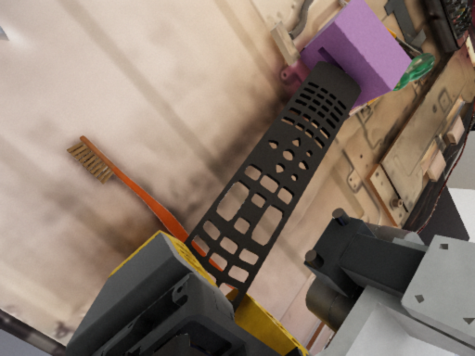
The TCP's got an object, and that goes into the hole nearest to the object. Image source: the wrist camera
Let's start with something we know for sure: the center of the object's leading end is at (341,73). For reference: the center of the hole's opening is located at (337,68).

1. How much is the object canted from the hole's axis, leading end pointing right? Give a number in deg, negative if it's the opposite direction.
-3
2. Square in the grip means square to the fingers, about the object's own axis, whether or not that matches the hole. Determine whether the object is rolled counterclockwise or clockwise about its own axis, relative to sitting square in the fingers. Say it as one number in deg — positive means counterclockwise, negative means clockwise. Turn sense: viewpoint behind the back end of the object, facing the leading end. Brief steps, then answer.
Across its leading end, its midline runs from (329,65) to (352,81)
Square in the fingers, that would run from (334,61) to (347,84)
So it's rolled about 26° counterclockwise
Answer: 26
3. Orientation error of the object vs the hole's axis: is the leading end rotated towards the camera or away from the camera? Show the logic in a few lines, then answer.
If it were straight, the object would be seen about 44° from end-on
It's seen about 37° from end-on
Its back end leans 44 - 37 = 7° towards the camera, so its leading end points away from the camera
Answer: away
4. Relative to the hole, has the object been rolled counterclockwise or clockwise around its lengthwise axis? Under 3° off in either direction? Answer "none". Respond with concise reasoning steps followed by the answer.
Across its leading end, its midline runs from (329,65) to (352,81)
Matched to the hole, that would run from (332,63) to (350,83)
So it's rolled about 14° counterclockwise
Answer: counterclockwise
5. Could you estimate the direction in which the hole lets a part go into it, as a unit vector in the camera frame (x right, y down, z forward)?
[0.59, -0.74, 0.31]
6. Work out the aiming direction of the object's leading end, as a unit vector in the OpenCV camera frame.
[0.53, -0.73, 0.42]
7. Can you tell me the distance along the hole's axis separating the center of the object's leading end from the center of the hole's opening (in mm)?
3.2
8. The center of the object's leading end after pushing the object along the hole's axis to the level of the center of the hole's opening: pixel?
(342,71)
